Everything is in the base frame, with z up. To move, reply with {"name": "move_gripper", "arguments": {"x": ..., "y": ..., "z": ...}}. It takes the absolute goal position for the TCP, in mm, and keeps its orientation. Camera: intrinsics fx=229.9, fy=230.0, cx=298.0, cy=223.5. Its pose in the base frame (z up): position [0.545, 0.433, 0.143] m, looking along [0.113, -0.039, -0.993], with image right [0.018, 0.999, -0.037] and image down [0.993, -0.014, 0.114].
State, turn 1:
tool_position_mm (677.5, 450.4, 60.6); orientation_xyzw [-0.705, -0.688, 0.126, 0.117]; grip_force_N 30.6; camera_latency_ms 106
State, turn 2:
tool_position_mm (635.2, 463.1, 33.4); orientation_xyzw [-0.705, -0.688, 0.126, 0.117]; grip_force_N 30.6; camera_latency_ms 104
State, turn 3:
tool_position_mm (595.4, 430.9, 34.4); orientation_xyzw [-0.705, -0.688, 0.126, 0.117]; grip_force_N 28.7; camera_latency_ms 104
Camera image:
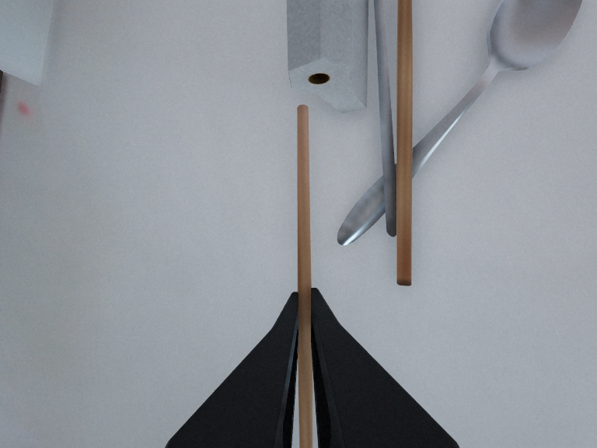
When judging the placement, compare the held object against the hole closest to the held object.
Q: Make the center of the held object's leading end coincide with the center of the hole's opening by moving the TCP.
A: {"name": "move_gripper", "arguments": {"x": 583.5, "y": 437.8, "z": 30.1}}
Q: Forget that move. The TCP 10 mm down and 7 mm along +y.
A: {"name": "move_gripper", "arguments": {"x": 595.4, "y": 437.9, "z": 24.4}}
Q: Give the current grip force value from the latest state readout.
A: 28.7 N
